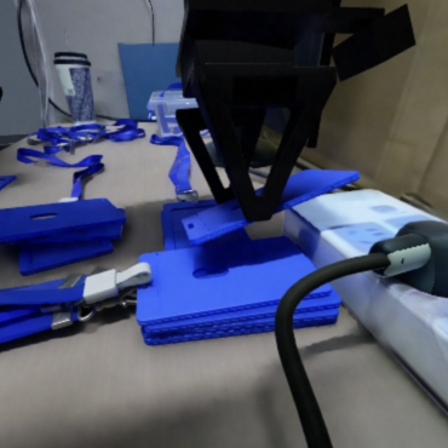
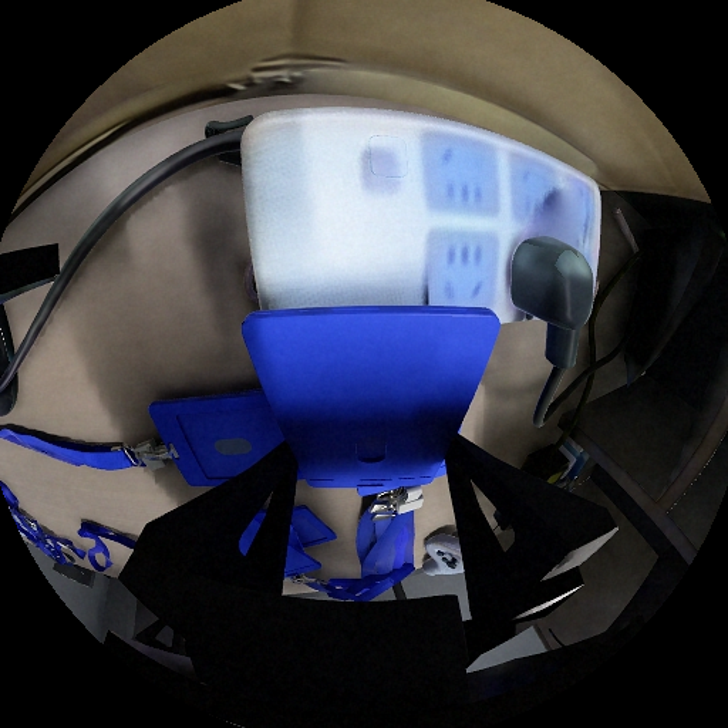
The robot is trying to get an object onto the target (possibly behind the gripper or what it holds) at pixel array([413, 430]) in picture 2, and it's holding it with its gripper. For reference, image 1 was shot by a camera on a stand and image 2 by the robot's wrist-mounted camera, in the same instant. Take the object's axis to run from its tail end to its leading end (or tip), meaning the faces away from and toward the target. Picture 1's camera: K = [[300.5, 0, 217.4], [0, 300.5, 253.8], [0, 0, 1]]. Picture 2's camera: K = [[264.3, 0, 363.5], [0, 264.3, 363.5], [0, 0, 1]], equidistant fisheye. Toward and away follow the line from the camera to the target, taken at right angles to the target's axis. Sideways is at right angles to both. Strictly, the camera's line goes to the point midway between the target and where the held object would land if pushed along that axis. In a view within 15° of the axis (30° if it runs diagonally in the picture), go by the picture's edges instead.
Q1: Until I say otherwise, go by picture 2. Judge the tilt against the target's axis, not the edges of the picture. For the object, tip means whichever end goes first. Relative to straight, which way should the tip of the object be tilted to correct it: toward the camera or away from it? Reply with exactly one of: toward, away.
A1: away
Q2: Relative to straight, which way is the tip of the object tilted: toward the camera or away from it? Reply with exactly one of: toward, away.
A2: toward
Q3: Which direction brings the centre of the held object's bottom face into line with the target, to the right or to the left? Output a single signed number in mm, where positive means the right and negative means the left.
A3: 17.4
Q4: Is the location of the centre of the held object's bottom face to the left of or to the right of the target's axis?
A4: Left
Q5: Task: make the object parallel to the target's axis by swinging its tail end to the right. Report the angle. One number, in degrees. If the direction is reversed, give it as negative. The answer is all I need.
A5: 18
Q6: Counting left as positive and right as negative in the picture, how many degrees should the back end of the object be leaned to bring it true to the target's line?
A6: -18°
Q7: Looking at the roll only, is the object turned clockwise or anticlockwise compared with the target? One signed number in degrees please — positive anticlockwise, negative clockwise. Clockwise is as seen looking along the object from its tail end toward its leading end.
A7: 2
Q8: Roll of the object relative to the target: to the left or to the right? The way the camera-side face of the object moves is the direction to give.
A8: Left
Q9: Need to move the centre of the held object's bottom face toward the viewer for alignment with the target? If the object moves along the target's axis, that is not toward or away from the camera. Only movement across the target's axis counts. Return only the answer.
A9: No
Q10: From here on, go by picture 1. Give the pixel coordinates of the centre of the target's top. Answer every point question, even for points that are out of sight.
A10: (226, 269)
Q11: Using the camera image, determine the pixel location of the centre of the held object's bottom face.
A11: (260, 204)
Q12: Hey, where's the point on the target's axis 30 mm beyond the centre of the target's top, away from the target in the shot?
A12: (225, 226)
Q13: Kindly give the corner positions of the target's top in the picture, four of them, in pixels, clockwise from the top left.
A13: (138, 253), (287, 234), (336, 289), (134, 322)
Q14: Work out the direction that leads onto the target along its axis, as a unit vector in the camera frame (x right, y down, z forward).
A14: [0.03, 0.86, 0.51]
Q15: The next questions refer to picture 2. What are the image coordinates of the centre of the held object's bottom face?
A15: (371, 429)
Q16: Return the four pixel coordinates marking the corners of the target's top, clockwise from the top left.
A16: (350, 349), (481, 335), (448, 474), (357, 497)
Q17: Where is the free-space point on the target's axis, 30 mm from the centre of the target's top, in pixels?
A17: (436, 467)
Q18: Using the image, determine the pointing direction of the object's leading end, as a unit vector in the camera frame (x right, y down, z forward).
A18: [-0.02, -0.68, 0.73]
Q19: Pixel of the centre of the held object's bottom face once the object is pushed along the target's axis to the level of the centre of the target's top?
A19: (355, 392)
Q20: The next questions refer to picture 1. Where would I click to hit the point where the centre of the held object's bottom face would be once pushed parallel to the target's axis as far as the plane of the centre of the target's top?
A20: (259, 239)
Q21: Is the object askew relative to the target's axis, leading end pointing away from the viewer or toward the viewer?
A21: Toward
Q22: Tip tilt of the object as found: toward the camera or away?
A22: As found, the tip is tilted 8° toward the camera.
